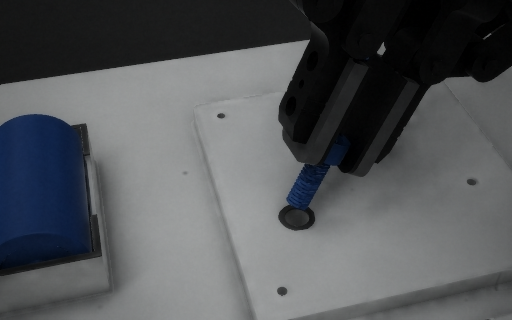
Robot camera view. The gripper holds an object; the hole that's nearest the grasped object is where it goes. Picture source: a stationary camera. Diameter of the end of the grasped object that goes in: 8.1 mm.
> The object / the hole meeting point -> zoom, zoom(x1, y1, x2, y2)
zoom(250, 130, 350, 230)
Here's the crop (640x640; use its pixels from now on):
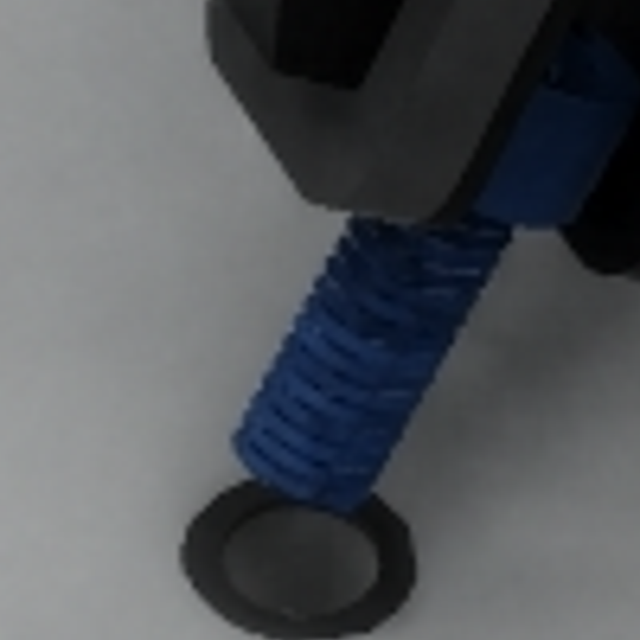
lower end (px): [296, 473]
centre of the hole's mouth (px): [300, 555]
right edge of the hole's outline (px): [380, 562]
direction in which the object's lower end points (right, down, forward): [-0.40, 0.82, 0.40]
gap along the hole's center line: 6.4 mm
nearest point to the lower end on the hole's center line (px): [306, 478]
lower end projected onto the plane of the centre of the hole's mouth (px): [290, 550]
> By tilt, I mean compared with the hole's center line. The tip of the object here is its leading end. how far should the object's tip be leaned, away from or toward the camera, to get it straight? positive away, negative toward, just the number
+20°
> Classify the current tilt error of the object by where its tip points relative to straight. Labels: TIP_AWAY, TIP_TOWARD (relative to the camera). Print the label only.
TIP_TOWARD
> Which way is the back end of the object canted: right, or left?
It's canted right.
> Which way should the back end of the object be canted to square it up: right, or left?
It should be canted left.
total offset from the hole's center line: 0.6 mm
